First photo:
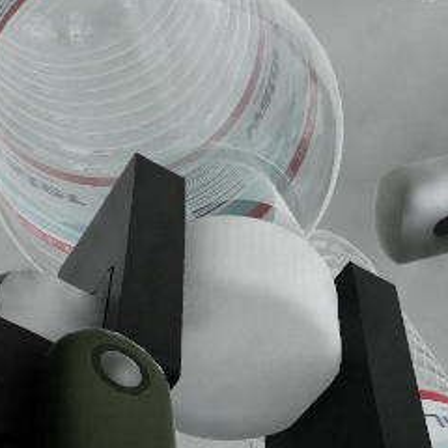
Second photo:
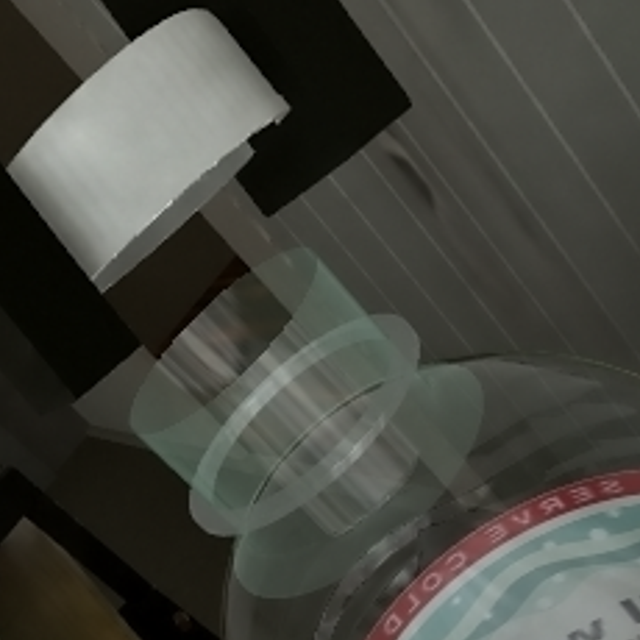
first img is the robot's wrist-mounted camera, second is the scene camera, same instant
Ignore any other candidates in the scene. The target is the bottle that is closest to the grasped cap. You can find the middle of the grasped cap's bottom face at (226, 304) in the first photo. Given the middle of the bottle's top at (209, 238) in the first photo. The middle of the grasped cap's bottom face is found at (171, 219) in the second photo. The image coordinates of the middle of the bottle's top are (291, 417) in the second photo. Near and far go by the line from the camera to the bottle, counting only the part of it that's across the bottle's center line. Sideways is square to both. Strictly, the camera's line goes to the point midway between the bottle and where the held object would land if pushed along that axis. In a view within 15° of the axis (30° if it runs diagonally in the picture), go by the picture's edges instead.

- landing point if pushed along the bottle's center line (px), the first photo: (189, 221)
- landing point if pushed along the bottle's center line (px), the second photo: (323, 386)
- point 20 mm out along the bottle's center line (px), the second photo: (155, 273)
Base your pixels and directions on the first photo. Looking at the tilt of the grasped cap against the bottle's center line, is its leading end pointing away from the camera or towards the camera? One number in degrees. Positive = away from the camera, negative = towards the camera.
-1.3
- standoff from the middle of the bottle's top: 22.3 mm
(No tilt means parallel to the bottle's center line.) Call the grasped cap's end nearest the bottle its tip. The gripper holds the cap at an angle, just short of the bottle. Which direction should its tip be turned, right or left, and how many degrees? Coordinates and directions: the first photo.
Left, 15.5 degrees
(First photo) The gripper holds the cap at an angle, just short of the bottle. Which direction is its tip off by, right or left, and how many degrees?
Right, 15.5 degrees
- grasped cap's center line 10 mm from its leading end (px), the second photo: (99, 130)
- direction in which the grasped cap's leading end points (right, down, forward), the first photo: [0.05, -0.58, 0.81]
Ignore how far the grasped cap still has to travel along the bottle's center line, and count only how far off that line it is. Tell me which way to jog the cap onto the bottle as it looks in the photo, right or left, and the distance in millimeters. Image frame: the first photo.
Right, 1.7 millimeters
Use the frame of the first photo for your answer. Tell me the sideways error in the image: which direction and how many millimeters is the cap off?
Left, 1.7 mm
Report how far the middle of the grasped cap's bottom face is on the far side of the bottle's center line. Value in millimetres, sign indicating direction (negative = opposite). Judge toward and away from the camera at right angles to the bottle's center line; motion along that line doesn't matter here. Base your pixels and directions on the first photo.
-4.0
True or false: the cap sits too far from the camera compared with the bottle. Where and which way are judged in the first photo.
False
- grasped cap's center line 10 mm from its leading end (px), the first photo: (226, 359)
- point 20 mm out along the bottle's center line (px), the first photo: (244, 312)
